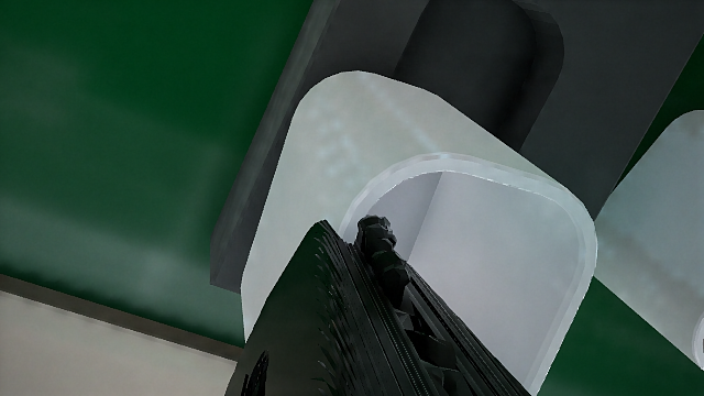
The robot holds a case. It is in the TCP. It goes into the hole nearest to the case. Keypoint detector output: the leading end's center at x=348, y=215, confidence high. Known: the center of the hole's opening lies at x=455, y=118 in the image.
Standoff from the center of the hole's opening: 12 mm
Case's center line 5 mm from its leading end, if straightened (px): x=354, y=227
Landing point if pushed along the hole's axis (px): x=336, y=190

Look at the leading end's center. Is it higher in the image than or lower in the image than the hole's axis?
Lower

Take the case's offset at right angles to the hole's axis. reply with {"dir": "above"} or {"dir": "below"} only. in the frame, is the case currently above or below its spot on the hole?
{"dir": "below"}

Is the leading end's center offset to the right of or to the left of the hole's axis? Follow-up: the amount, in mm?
21 mm left

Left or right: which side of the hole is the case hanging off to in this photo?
left

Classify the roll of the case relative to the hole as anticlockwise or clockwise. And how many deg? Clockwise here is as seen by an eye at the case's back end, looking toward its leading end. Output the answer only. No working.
6.7° anticlockwise
